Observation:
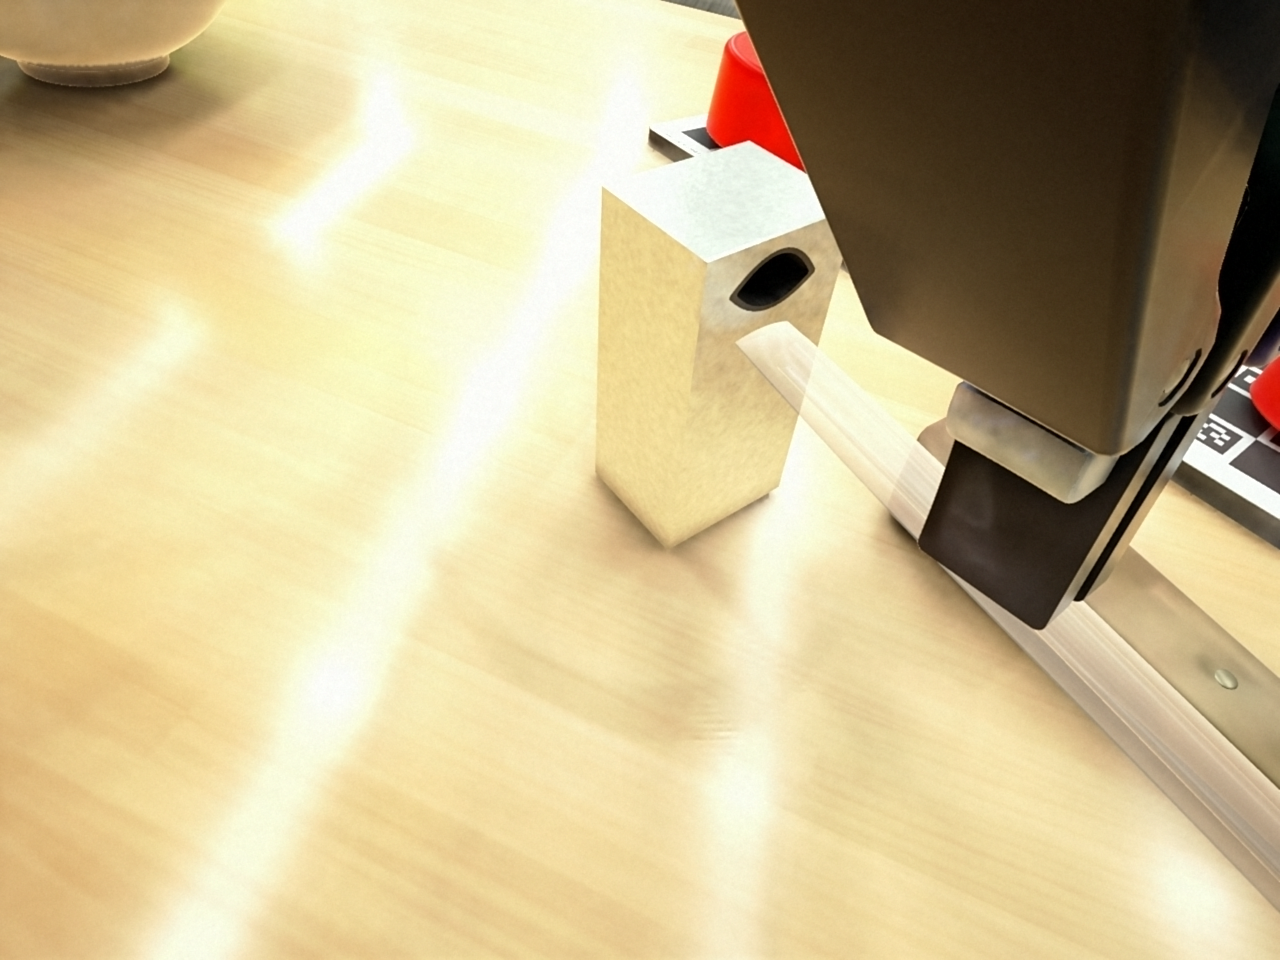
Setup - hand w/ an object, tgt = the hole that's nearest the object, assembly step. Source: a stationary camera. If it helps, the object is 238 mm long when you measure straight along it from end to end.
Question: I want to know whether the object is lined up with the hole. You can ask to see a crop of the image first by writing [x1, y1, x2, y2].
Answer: [650, 260, 1030, 640]
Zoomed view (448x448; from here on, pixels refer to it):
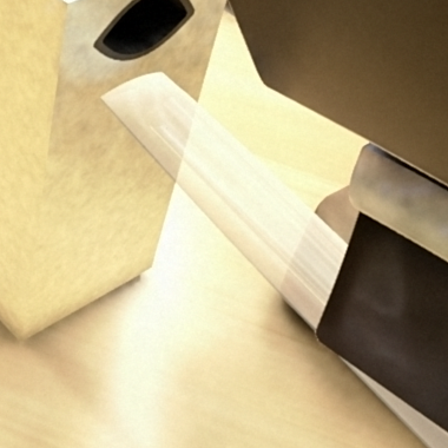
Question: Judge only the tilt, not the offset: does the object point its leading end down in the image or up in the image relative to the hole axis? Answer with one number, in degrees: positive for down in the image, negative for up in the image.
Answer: -7
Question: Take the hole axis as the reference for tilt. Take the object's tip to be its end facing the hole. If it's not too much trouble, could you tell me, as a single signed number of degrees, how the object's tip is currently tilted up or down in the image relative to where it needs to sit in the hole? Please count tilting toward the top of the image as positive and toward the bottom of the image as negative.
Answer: +7°
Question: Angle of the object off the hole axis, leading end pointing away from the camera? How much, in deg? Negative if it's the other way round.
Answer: -7
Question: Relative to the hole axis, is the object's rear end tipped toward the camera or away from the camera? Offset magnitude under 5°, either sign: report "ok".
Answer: Away
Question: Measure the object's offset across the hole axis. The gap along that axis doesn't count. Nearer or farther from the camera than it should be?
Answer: farther
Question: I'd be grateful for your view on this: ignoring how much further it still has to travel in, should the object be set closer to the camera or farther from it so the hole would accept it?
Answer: closer
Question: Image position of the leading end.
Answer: (132, 84)
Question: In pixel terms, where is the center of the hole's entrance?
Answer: (146, 23)
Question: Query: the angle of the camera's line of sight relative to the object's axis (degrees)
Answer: 65°
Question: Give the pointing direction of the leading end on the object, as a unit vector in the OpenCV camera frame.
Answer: [-0.58, -0.71, 0.39]
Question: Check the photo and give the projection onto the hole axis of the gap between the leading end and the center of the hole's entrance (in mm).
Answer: 3.2 mm
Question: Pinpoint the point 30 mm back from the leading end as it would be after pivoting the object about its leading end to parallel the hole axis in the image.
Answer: (279, 196)
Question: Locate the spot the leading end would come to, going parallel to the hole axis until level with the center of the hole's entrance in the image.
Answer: (118, 73)
